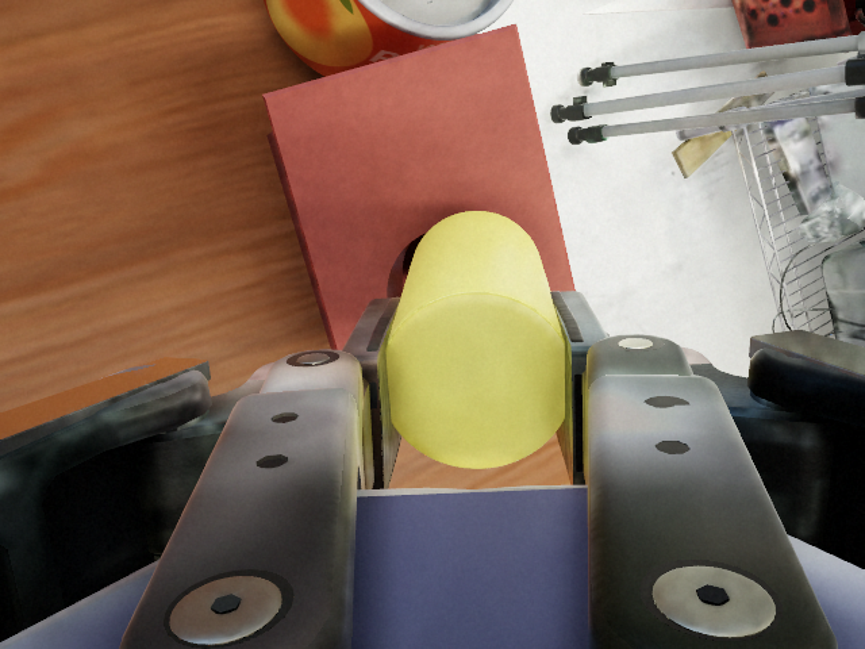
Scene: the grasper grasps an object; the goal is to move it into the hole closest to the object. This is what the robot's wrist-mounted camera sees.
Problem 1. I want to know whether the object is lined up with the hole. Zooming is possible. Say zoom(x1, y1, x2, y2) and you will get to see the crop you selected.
zoom(310, 130, 620, 440)
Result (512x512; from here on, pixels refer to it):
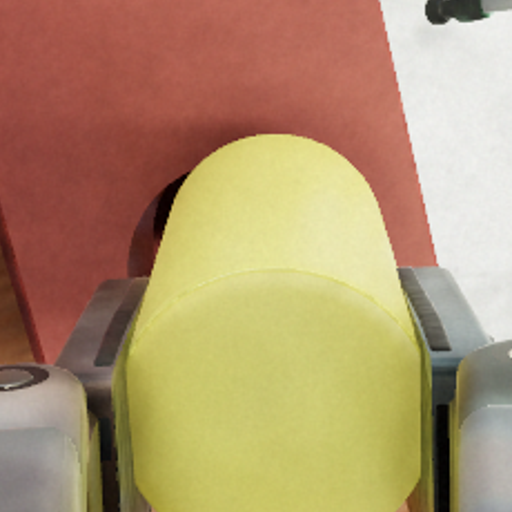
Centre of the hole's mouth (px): [237, 272]
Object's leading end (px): [274, 240]
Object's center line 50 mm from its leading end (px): [274, 382]
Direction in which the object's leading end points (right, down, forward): [0.06, -0.34, 0.94]
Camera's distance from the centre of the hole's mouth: 17.5 cm
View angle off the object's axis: 16°
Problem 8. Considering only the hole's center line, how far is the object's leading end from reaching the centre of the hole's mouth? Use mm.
Hard to tell when looking along the axis: about 1 to 19 mm. A look from the side would settle it.
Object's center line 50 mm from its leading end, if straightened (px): [271, 316]
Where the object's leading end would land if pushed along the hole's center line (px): [274, 236]
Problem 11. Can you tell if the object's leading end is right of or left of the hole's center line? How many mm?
Right, 5.3 mm
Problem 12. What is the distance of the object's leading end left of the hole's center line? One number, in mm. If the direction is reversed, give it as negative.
-5.3
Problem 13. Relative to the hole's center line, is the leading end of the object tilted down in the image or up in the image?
Up
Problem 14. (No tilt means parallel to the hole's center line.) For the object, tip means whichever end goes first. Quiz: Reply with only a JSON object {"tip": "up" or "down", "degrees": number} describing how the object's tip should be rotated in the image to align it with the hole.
{"tip": "down", "degrees": 8}
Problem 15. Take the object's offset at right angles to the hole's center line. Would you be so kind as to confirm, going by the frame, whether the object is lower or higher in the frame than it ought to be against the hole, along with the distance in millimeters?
Higher, 5.0 mm
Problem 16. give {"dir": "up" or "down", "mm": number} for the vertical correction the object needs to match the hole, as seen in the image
{"dir": "down", "mm": 5.0}
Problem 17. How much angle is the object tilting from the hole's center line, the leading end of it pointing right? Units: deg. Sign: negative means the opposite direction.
0
